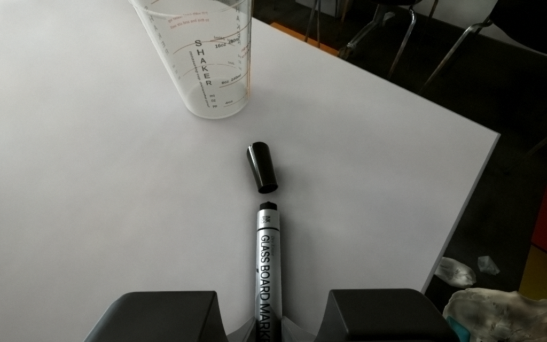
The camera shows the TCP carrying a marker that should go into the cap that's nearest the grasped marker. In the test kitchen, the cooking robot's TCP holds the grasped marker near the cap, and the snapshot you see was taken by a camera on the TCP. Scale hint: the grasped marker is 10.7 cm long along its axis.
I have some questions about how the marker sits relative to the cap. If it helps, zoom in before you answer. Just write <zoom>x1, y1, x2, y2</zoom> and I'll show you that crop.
<zoom>210, 160, 310, 260</zoom>
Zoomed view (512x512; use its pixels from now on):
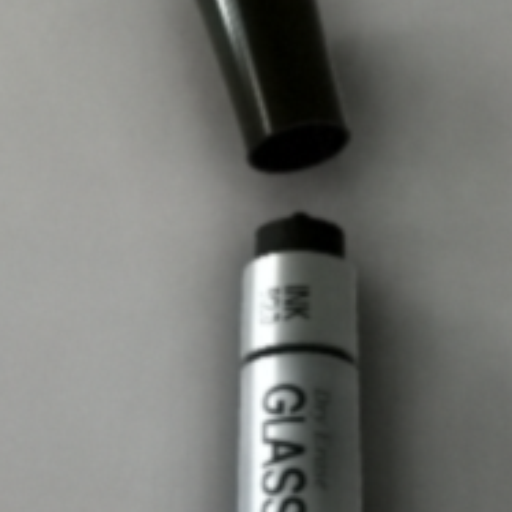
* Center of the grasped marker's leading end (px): (299, 212)
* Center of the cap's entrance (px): (299, 147)
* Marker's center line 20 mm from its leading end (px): (299, 342)
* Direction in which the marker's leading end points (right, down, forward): [-0.01, -0.84, 0.54]
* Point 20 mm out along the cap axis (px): (332, 269)
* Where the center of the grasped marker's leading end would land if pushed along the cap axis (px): (285, 158)
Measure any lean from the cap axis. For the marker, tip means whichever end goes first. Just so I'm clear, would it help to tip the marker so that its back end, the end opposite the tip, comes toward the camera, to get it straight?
No
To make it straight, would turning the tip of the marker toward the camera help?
Yes
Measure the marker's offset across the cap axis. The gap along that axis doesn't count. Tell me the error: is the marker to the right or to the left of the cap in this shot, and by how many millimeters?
To the left, 2.5 millimeters
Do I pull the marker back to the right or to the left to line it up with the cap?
right
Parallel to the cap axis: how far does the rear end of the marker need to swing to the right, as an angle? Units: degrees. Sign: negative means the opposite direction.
13
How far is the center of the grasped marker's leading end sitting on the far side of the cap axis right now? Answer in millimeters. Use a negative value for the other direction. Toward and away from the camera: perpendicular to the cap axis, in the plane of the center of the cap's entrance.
2.4
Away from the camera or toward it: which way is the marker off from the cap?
away
